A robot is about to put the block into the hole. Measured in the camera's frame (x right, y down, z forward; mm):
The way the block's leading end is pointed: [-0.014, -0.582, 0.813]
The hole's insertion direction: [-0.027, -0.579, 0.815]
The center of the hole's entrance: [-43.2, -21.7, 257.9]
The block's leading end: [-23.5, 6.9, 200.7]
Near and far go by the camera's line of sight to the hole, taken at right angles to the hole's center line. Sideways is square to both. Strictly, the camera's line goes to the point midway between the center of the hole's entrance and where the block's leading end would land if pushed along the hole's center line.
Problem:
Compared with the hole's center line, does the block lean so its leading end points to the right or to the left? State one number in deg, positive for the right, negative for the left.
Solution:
0.7
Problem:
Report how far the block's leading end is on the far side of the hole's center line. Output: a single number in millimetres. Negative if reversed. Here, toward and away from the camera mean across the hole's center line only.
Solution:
-13.5
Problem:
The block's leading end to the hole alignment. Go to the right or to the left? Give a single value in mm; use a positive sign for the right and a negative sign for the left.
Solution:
-15.4
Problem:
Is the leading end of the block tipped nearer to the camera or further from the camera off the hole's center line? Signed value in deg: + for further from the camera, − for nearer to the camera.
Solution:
-0.3
